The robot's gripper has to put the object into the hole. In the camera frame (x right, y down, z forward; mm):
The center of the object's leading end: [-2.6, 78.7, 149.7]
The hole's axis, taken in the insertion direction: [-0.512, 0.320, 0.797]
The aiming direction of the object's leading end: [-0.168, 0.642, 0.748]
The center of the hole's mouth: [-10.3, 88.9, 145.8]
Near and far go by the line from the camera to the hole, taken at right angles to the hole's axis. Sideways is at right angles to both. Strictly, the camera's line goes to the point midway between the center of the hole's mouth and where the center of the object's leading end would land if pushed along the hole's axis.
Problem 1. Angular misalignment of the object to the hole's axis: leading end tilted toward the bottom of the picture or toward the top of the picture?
down
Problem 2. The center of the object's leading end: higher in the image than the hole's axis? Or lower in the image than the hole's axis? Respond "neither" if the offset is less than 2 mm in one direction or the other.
higher
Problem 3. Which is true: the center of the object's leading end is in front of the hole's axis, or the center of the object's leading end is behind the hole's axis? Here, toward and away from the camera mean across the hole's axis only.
behind
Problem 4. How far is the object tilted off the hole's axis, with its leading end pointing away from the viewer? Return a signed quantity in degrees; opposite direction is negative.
25
